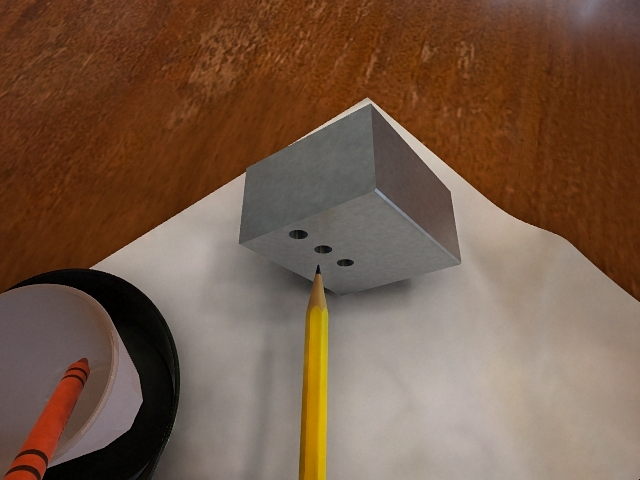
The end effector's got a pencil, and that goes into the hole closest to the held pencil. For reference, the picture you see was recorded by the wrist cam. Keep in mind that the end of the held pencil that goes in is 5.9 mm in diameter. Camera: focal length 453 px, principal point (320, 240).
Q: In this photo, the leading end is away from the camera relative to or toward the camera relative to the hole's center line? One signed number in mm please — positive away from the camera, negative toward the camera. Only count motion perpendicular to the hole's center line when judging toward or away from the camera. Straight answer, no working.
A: -0.2
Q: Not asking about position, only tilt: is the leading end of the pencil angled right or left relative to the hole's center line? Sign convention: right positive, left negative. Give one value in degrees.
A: 1
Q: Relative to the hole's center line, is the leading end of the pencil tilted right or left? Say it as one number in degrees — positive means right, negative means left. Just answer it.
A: 1
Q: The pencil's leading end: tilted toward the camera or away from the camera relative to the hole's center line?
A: Away
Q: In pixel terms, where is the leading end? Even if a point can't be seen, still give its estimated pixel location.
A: (318, 264)
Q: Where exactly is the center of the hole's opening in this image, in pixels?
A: (323, 249)
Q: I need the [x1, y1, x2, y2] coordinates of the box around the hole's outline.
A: [314, 245, 332, 253]
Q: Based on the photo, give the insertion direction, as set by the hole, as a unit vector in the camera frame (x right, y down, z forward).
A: [0.01, -0.88, 0.47]
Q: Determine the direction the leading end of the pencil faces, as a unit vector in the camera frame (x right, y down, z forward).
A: [0.03, -0.85, 0.53]
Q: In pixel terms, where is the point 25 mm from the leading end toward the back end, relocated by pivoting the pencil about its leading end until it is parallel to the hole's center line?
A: (317, 330)
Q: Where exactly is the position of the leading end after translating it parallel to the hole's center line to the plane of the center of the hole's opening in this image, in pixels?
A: (318, 249)
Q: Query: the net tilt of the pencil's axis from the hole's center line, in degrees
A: 4
